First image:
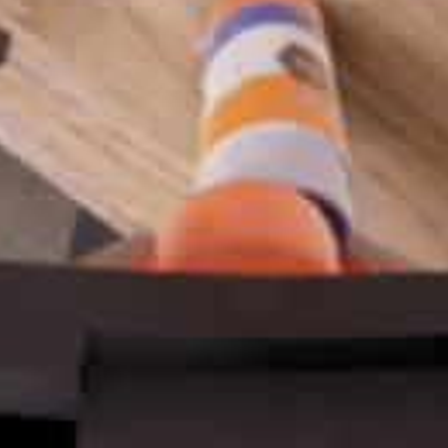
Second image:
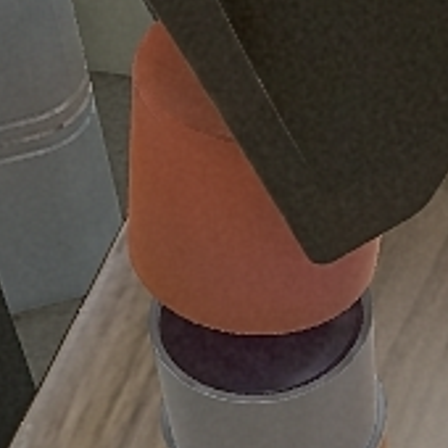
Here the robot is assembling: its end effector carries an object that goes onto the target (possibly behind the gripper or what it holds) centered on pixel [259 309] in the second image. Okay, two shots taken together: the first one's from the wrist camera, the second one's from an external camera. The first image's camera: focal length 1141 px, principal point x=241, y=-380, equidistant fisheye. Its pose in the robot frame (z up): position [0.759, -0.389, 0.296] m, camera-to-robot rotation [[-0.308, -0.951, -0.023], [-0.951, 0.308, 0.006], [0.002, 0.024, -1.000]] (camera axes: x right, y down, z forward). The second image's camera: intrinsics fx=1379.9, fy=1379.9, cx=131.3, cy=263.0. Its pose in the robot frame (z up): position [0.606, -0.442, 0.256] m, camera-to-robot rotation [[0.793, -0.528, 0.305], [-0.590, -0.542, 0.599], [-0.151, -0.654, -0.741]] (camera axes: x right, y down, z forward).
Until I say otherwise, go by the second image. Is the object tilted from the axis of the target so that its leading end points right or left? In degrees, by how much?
Left, 9°

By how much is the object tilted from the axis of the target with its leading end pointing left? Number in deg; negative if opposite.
9

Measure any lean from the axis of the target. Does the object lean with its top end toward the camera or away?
away

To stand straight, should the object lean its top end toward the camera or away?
toward

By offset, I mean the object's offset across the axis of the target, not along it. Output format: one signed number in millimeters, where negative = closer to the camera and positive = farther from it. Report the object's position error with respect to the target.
5.3
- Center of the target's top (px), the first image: x=279, y=249
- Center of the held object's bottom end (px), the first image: x=246, y=258
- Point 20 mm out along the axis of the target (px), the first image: x=283, y=321
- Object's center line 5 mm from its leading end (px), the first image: x=247, y=270
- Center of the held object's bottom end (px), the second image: x=251, y=243
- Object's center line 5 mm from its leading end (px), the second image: x=254, y=209
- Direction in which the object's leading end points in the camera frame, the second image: [-0.01, 0.71, 0.71]
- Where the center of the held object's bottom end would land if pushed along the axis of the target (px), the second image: x=255, y=273
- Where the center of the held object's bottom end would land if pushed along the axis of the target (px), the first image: x=246, y=241

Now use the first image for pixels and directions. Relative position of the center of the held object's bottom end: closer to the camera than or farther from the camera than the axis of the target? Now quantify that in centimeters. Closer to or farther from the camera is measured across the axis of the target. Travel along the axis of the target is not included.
Closer, 0.18 cm
